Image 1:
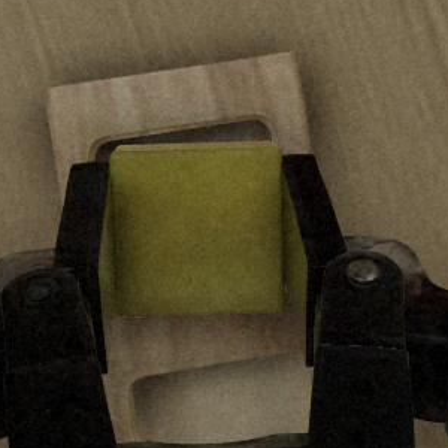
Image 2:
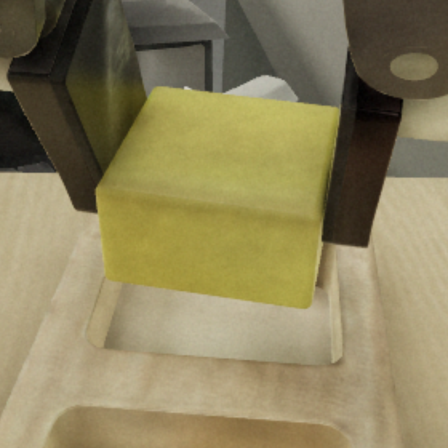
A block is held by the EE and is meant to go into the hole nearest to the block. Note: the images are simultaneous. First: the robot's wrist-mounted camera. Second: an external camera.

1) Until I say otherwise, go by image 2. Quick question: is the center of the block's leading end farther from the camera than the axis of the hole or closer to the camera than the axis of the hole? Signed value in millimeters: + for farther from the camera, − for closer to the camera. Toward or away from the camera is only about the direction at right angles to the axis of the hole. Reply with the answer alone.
-0.5

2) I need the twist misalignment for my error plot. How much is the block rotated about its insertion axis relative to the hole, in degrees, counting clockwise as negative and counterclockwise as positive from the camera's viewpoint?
-7°

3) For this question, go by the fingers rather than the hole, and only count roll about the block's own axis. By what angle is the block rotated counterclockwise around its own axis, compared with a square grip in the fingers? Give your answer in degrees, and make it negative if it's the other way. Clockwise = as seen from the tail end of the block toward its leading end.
-1

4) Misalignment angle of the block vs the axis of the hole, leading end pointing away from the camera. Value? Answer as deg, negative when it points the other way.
8

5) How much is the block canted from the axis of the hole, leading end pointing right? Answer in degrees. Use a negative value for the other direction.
2

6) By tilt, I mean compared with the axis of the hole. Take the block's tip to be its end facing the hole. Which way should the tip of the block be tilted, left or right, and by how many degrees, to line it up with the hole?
Left, 2 degrees
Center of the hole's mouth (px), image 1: (194, 216)
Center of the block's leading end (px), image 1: (197, 219)
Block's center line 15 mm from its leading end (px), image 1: (198, 231)
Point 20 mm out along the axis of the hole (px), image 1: (195, 217)
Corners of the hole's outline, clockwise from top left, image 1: (86, 139), (273, 111), (302, 292), (113, 322)
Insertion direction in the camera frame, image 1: [-0.05, 0.04, 1.00]
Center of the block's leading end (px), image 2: (226, 234)
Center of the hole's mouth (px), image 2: (221, 283)
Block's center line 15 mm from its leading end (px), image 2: (227, 156)
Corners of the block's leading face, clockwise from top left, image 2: (158, 170), (332, 192), (310, 313), (103, 283)
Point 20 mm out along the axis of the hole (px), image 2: (226, 177)
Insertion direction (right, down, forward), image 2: [-0.06, 0.85, 0.52]
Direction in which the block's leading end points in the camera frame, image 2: [-0.03, 0.77, 0.63]
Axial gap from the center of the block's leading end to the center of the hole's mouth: 10.0 mm
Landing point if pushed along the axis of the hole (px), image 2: (223, 285)
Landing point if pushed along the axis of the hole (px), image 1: (196, 218)
